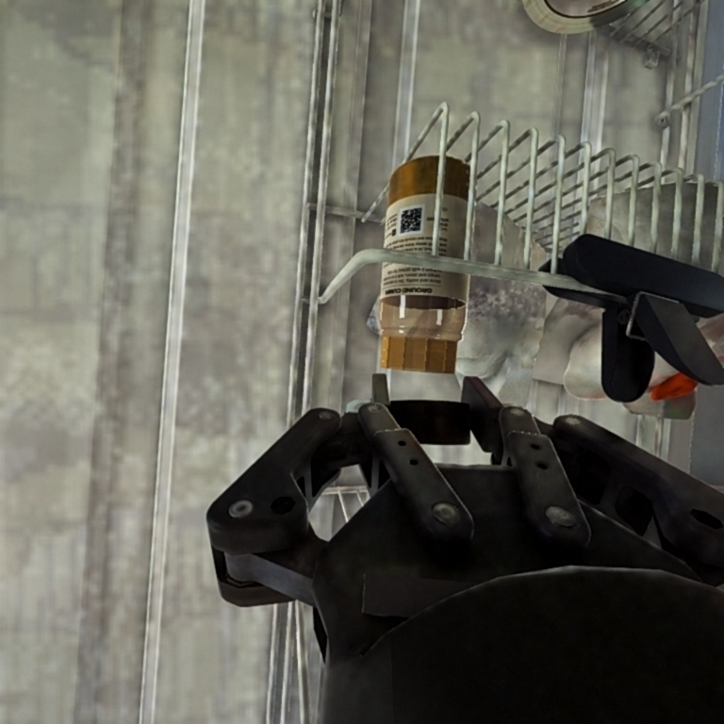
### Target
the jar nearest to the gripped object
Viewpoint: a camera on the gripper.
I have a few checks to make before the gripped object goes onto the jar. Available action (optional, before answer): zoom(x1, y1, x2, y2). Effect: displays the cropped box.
zoom(340, 300, 530, 490)
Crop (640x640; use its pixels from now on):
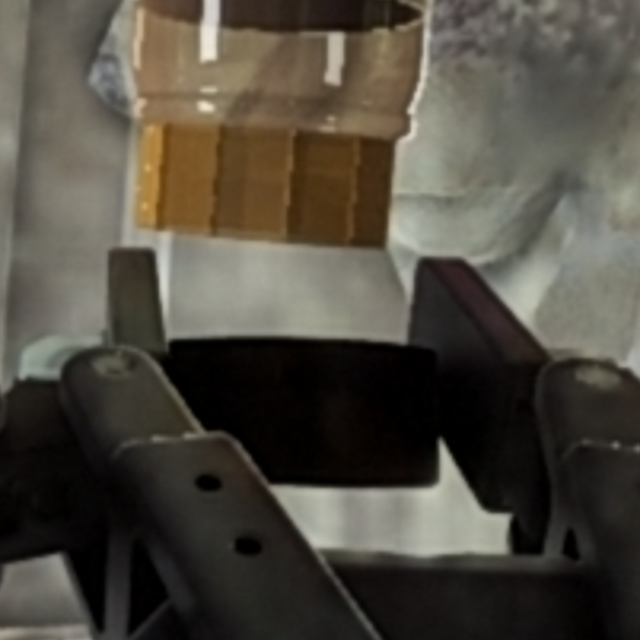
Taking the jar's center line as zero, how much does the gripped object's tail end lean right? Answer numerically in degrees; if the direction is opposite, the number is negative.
5
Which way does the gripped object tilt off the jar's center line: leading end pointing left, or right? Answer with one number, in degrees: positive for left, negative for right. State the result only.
5
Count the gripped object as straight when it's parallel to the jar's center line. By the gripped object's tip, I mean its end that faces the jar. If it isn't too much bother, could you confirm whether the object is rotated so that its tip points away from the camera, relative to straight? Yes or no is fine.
Yes
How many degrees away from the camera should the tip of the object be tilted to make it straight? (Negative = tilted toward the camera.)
-13°
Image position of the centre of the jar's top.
(260,236)
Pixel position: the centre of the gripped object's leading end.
(285,350)
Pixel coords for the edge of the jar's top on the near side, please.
(257,241)
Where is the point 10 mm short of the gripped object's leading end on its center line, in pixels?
(285,416)
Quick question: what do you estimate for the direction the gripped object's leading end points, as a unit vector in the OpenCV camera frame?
[0.04, -0.98, 0.21]
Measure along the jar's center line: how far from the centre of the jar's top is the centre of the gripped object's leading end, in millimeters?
17.3 mm
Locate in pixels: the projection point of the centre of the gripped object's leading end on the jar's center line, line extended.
(250,347)
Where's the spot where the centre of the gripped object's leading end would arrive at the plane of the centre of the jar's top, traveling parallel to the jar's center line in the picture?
(294,239)
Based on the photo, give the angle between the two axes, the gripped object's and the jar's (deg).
14
